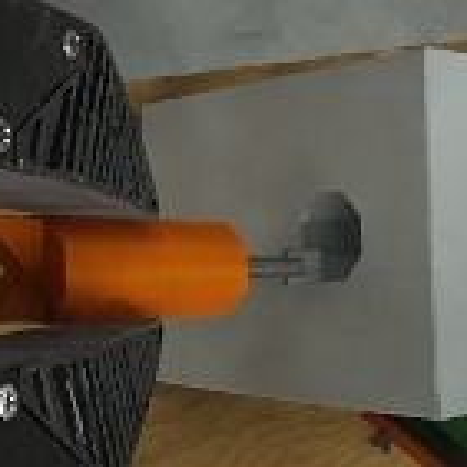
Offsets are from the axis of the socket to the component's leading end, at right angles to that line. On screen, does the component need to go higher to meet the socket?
Yes
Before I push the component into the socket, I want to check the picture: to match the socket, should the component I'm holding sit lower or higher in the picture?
higher
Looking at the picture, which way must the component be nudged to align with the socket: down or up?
Up
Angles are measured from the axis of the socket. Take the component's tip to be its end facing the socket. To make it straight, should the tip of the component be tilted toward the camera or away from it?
The tip should be tilted 11° toward the camera.
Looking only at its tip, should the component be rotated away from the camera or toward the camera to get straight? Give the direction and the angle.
Toward the camera, 11°
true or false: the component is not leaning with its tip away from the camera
false
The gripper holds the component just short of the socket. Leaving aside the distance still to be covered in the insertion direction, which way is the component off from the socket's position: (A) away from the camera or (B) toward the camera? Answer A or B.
A
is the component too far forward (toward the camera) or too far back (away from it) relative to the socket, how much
too far back, 2.3 mm
